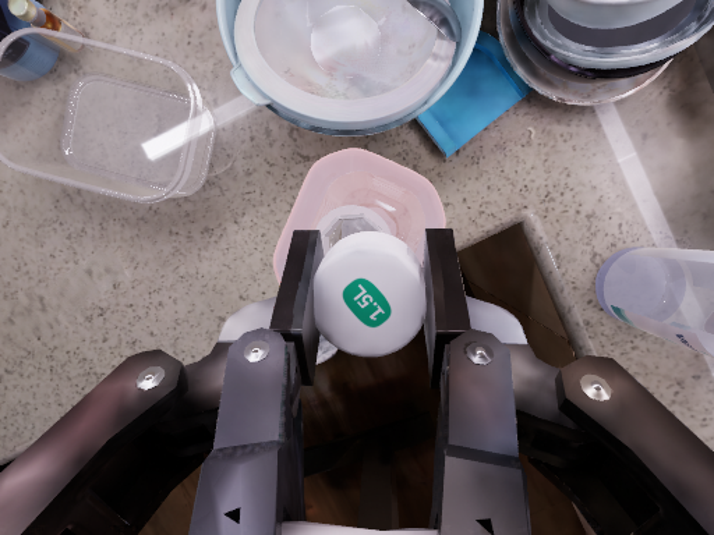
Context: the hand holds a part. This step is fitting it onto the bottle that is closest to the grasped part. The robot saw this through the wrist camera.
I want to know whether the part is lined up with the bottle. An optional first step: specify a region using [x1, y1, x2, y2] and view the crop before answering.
[270, 200, 490, 420]
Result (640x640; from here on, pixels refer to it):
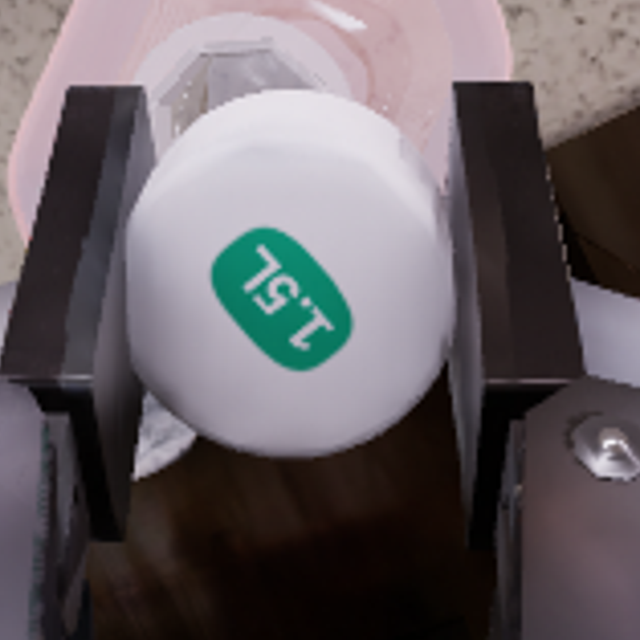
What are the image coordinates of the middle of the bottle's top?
x=240, y=136
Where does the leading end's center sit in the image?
x=294, y=241
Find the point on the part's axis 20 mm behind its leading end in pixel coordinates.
x=284, y=298
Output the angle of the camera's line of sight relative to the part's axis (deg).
14.5 degrees
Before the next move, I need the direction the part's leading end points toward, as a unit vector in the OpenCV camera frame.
[0.07, -0.21, 0.97]
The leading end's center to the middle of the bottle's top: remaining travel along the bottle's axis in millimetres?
Hard to tell when looking along the axis: roughly 15 to 31 mm. A look from the side would help.
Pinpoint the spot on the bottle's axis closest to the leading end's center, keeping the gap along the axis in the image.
x=223, y=149
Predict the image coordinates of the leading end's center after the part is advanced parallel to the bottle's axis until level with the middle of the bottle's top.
x=297, y=211
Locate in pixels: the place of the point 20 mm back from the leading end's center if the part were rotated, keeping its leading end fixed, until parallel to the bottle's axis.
x=290, y=271
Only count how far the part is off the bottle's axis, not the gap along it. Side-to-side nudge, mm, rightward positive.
-7.2 mm
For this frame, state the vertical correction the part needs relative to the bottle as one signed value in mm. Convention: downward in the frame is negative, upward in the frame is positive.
+9.4 mm
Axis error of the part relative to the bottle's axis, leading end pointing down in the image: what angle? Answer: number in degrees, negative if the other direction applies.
-6.7
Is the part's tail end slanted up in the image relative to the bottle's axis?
no
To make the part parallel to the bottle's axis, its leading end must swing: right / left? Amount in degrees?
left, 1.5 degrees
